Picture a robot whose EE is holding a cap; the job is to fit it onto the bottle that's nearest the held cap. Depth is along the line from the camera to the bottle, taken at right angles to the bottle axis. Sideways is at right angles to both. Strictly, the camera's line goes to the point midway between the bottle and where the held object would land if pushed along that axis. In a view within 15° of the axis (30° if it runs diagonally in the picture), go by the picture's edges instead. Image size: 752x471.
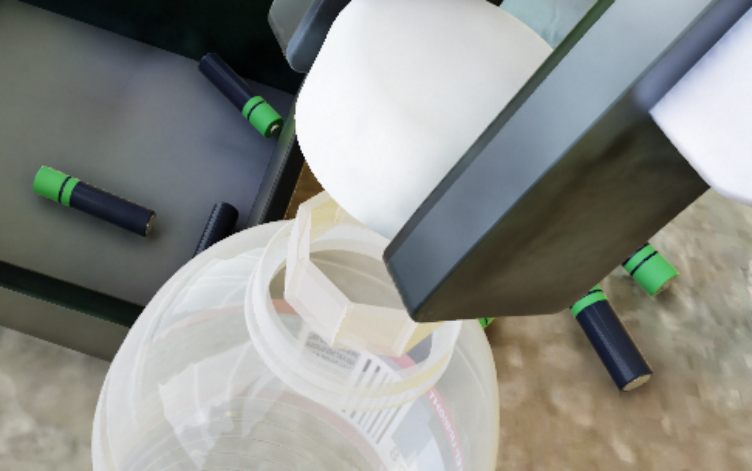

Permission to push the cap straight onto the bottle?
No. Tilt the cap's back end 6° left and 4° closer to the camera, pivoting on its lower end. Move the cap 0.002 m farther from the camera. Then push it straight on.
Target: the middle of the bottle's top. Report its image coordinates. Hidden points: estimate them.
(381, 246)
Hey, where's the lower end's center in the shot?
(421, 152)
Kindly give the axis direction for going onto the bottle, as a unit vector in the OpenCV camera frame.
[-0.20, 0.54, 0.82]
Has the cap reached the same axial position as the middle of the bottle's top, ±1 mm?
no
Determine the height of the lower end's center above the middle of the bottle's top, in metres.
0.018
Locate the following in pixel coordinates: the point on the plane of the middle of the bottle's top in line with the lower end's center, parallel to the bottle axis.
(374, 256)
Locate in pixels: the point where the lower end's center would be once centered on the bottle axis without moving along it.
(428, 142)
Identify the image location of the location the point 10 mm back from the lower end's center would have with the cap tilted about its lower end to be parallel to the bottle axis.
(454, 76)
